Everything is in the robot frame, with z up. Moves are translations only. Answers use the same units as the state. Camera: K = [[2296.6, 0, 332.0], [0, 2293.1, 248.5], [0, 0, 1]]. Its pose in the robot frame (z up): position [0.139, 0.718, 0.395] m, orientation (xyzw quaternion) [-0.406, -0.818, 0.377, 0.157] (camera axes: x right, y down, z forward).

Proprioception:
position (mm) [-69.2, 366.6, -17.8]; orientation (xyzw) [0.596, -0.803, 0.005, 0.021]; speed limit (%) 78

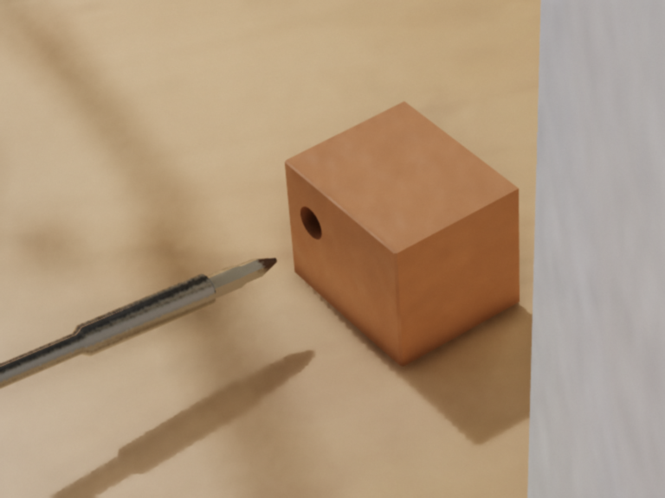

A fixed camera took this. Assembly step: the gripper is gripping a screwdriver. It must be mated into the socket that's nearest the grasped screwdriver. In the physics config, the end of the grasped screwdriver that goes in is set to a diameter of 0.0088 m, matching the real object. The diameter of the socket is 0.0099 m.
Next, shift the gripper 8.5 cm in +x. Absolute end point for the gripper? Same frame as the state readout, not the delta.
[15.8, 366.6, -17.8]
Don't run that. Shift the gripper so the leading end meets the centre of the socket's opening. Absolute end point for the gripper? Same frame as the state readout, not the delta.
[-82.6, 368.4, -13.2]
